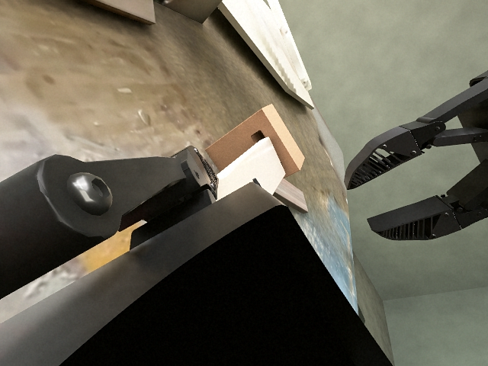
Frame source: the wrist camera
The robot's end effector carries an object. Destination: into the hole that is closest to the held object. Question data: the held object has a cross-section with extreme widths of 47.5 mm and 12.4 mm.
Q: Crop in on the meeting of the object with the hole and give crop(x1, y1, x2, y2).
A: crop(240, 110, 340, 210)
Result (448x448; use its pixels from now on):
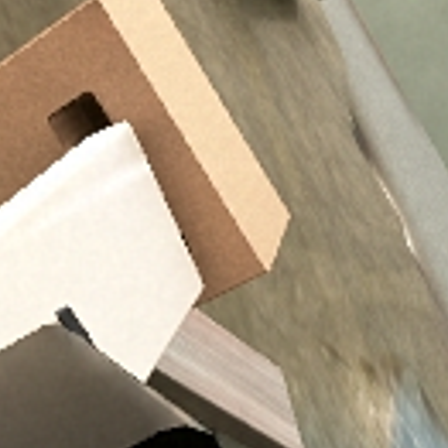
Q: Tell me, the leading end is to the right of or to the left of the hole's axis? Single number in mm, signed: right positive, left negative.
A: +8.0
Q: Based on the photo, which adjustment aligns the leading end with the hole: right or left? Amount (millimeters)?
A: 8.0 mm left
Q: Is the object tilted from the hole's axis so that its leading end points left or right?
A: Right
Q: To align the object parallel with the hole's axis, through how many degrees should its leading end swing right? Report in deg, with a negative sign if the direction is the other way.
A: -3
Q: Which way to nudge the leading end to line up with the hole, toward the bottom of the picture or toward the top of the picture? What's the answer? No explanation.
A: Up
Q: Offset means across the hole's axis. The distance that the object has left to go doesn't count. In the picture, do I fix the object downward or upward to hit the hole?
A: Fix it upward in the picture.
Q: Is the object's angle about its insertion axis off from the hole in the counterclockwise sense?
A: No.
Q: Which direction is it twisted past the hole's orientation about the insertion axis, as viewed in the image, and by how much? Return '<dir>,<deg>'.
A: clockwise,8
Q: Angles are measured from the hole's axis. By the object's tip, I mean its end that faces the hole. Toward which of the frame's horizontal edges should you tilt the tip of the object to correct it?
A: Toward the bottom edge
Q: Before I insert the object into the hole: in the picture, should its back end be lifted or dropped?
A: Lifted
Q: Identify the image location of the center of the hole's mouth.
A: (119, 186)
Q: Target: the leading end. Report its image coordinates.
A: (146, 214)
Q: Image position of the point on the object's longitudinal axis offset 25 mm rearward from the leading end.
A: (114, 250)
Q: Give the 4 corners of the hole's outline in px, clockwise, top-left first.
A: (44, 118), (90, 88), (194, 254), (147, 279)
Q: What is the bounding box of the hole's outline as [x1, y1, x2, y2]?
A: [44, 88, 194, 279]
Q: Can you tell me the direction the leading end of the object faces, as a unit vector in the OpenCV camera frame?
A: [0.40, -0.43, 0.81]
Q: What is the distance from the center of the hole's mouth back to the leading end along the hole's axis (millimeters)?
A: 3.0
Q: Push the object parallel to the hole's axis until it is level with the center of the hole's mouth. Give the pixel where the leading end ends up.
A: (149, 211)
